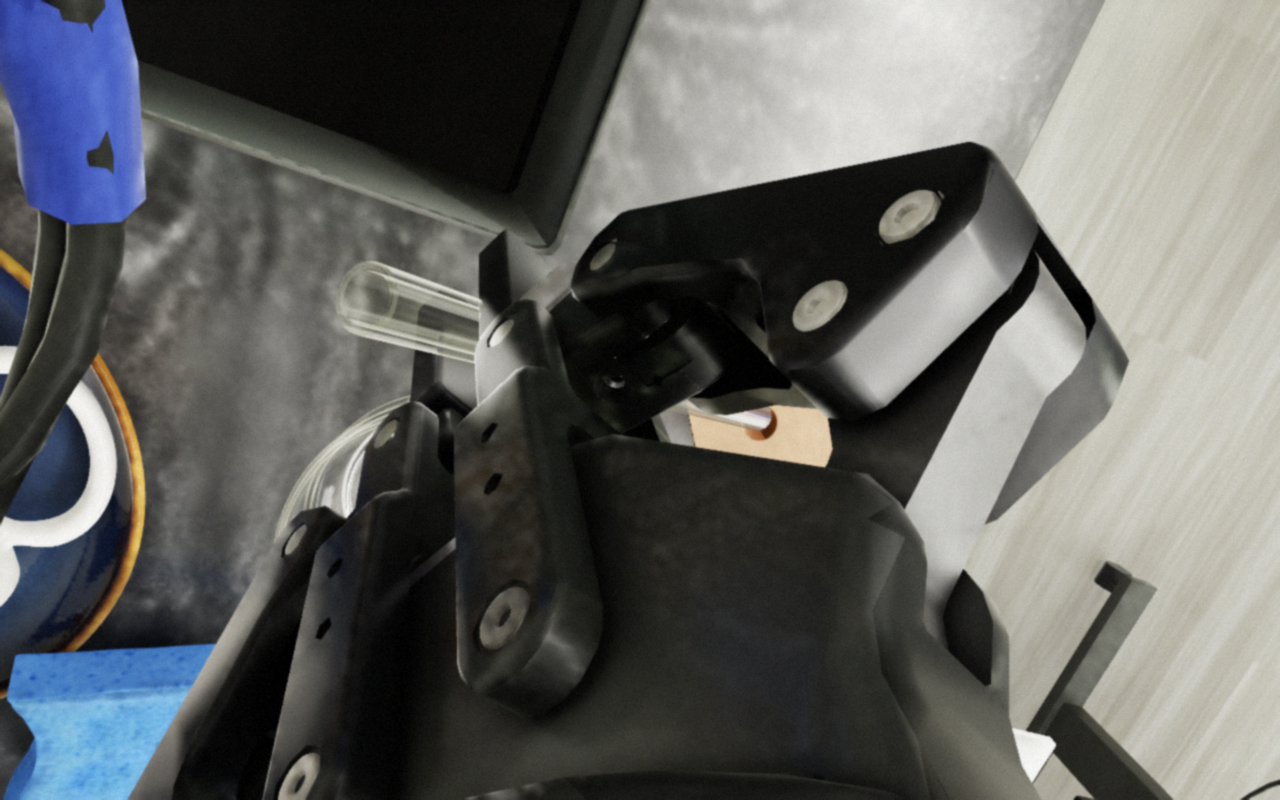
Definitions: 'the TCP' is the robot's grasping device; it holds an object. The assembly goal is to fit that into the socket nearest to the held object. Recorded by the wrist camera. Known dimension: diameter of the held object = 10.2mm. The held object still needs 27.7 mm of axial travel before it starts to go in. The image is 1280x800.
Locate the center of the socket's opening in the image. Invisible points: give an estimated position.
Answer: [758, 422]

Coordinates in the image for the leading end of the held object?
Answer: [757, 415]

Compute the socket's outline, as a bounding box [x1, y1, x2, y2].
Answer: [740, 403, 777, 440]

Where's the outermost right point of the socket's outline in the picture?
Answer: [777, 421]

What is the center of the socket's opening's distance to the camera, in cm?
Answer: 34.8 cm

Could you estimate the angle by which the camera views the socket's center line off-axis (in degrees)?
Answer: 15°

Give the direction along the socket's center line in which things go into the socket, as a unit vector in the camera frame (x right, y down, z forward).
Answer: [0.37, 0.09, 0.93]

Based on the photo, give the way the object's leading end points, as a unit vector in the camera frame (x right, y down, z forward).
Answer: [0.37, 0.09, 0.93]

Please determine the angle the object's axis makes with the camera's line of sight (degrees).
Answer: 15°

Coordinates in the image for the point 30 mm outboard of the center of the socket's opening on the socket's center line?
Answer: [737, 416]

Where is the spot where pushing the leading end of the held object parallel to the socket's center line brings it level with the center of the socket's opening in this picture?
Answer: [775, 421]

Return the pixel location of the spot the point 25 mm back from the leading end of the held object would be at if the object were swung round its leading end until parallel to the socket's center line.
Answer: [737, 410]

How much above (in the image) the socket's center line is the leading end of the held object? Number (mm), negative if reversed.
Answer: 0.3

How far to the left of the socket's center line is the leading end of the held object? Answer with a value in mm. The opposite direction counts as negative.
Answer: -6.5

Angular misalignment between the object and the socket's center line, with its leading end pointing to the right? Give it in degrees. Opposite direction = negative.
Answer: 0

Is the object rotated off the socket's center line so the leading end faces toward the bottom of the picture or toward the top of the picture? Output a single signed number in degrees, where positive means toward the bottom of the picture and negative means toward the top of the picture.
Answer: 0
